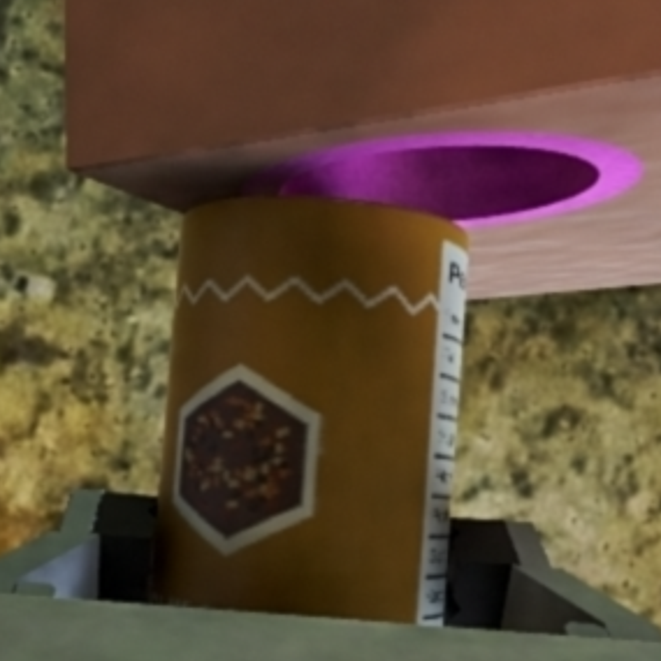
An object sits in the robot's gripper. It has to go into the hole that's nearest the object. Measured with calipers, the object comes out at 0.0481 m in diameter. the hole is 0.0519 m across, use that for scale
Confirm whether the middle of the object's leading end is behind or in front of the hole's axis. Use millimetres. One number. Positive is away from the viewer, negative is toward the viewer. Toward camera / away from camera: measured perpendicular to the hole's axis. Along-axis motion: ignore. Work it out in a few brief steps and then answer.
Leading end at (323, 230), hole at (435, 189)
Gap along the axis ≈ 6.0 mm
Pushed straight in, it lands at (322, 195)
Its miss has a component of 0.7 px away from the viewer
Scale that way ≈ 1.42 px/mm
Offset = 0.7 / 1.42 = 0.5 mm
Answer: +0.5
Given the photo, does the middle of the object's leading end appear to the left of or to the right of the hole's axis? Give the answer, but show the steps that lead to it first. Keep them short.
Leading end at (323, 230), hole at (435, 189)
Gap along the axis ≈ 6.0 mm
Pushed straight in, it lands at (322, 195)
Its miss has a component of 112.9 px to the left
Scale that way ≈ 6.03 px/mm
Offset = 112.9 / 6.03 = 18.7 mm
Answer: Left
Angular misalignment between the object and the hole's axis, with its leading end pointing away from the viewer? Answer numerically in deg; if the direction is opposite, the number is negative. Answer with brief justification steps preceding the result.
If it were straight, the object would be seen about 78° from end-on
It's seen about 78° from end-on
Its rear end leans 78 - 78 = 0°
Answer: 0
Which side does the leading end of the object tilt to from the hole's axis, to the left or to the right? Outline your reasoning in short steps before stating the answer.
Leading end at (323, 230)
50 mm back along its center line: (300, 527)
If it were straight, that would be at (330, 528)
The difference has a component of 28.7 px to the left
At about 6.04 px/mm, that's 28.7 / 6.04 = 4.8 mm
Its rear end leans asin(4.8 / 50) = 6° that way, so its leading end points to the right
Answer: Right
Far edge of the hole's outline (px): (429, 222)
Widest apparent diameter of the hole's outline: 319 px
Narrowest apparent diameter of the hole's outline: 75 px
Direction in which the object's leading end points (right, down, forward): [0.08, -0.99, 0.06]
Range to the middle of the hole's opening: 20.1 cm
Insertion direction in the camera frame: [-0.02, -1.00, 0.06]
